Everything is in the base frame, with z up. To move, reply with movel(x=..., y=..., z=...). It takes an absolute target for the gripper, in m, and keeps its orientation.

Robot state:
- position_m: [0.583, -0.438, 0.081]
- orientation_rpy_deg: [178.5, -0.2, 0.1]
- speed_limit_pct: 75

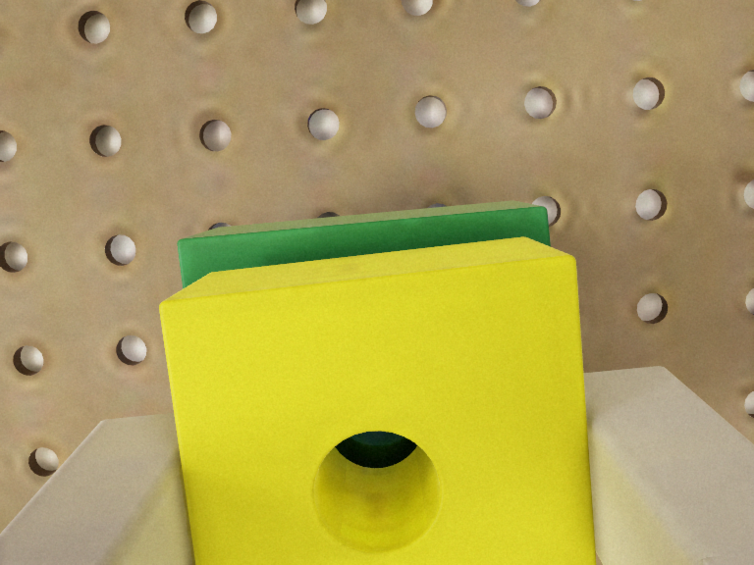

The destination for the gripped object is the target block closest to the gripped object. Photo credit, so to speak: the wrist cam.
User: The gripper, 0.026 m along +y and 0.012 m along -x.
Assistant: movel(x=0.571, y=-0.412, z=0.081)
